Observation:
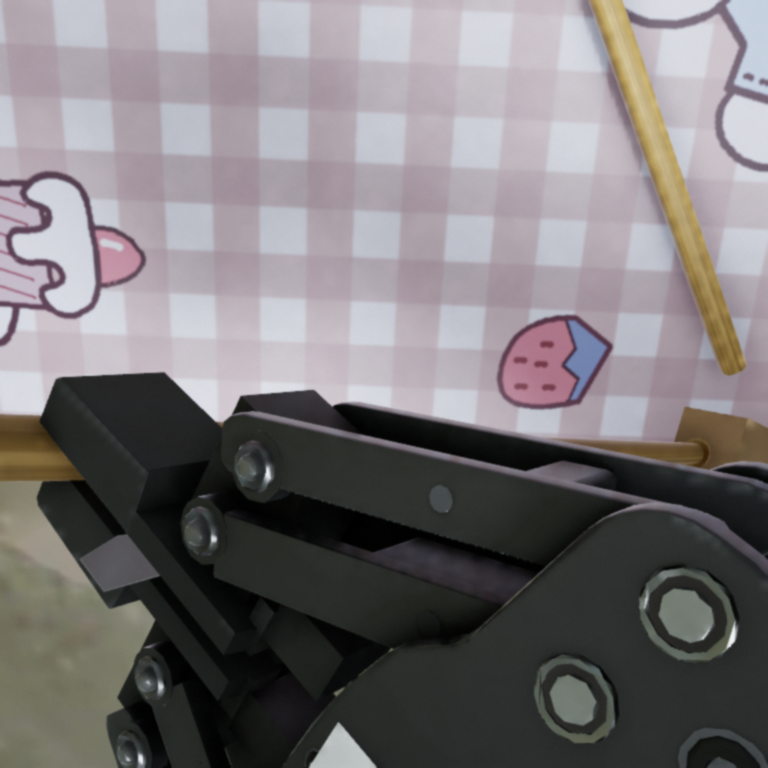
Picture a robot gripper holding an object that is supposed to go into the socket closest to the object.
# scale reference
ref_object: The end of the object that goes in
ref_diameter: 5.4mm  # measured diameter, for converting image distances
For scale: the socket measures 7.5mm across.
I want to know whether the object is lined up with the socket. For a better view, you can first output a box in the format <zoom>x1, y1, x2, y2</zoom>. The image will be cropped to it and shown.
<zoom>640, 410, 740, 510</zoom>
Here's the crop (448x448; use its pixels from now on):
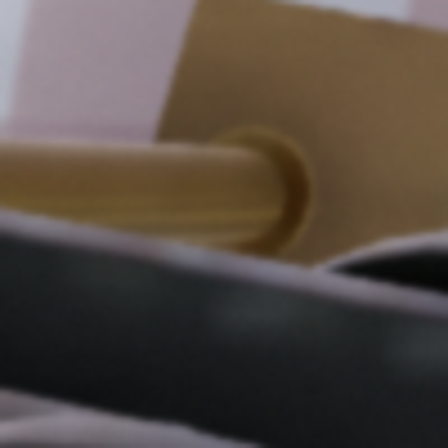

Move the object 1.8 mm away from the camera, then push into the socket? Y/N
No. Tilt the object's rear end 11° up in the image and 8° away from the camera, pivoting on its leading end. Then make that move, and guide it straight in.

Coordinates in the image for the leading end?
(250, 194)

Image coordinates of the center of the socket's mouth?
(246, 197)

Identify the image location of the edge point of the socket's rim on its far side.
(192, 173)

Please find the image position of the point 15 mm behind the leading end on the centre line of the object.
(117, 193)

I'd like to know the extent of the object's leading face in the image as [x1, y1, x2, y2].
[208, 149, 293, 239]

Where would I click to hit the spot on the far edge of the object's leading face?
(210, 177)

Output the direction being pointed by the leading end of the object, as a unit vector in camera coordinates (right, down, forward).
[0.72, 0.06, 0.69]

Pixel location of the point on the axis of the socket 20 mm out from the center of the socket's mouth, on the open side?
(53, 111)

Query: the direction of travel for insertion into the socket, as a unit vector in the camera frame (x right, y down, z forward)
[0.74, 0.28, 0.61]

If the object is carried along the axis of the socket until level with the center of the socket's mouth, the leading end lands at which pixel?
(274, 205)

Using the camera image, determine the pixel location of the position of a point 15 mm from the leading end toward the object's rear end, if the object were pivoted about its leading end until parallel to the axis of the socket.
(105, 129)
